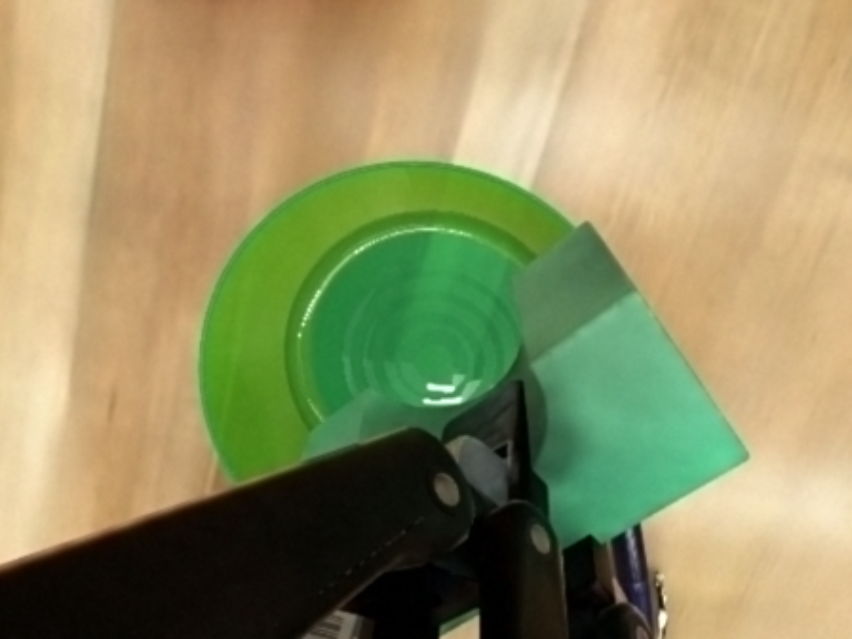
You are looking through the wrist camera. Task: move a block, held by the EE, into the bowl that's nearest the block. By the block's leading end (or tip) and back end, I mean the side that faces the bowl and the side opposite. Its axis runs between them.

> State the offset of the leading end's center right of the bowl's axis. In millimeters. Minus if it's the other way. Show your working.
Leading end at x=493, y=393, bowl at x=423, y=396
Gap along the axis ≈ 31.9 mm
Pushed straight in, it lands at x=489, y=362
Its miss has a component of 66.9 px right
Scale that way ≈ 3.7 px/mm
Offset = 66.9 / 3.7 = 18.1 mm
Final answer: 18.1
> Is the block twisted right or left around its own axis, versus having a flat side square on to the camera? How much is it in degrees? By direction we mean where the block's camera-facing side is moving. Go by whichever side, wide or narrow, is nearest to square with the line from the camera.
33 deg left
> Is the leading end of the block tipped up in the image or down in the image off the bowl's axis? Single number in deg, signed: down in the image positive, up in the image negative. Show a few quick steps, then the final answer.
Leading end at x=493, y=393
20 mm back along its center line: x=498, y=447
If it were straight, that would be at x=496, y=422
The difference has a component of 26.8 px down in the image
At about 5.01 px/mm, that's 26.8 / 5.01 = 5.3 mm
Its back end leans asin(5.3 / 20) = 15° that way, so its leading end points up in the image
Final answer: -15
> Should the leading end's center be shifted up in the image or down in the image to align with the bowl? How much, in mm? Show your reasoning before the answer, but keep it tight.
Leading end at x=493, y=393, bowl at x=423, y=396
Gap along the axis ≈ 31.9 mm
Pushed straight in, it lands at x=489, y=362
Its miss has a component of 33.5 px up in the image
Scale that way ≈ 3.59 px/mm
Offset = 33.5 / 3.59 = 9.3 mm
Final answer: 9.3 mm down
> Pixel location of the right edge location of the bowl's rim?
x=636, y=394
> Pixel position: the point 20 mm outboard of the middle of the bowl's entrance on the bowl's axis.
x=416, y=419
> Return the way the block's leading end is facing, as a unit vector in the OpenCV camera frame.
[-0.07, -0.54, 0.84]
